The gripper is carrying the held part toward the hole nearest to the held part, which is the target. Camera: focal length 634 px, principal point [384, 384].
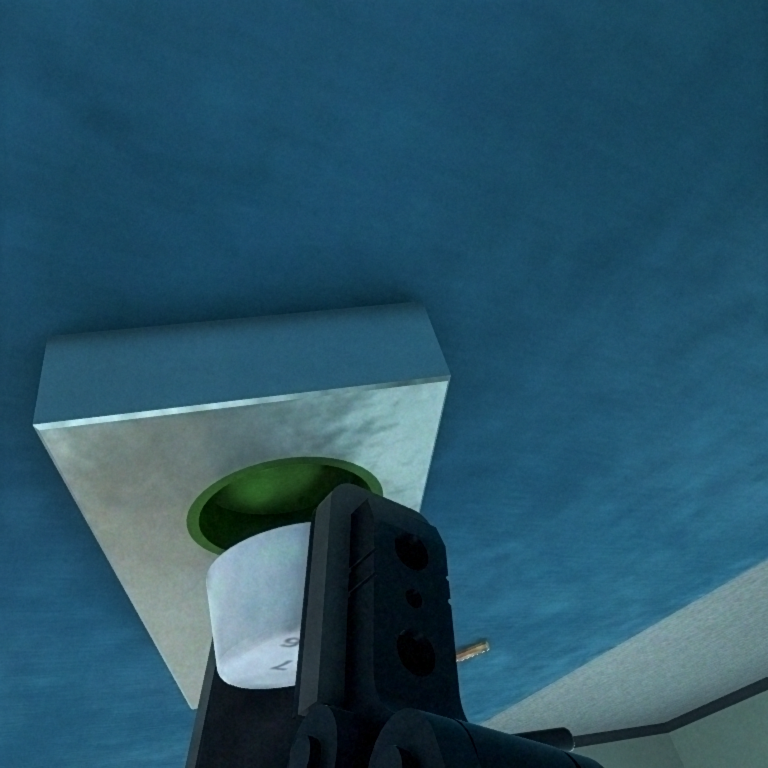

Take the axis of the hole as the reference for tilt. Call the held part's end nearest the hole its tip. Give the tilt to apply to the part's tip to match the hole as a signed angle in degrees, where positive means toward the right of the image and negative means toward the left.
+2°
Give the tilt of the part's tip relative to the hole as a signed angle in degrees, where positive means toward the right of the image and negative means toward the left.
-2°
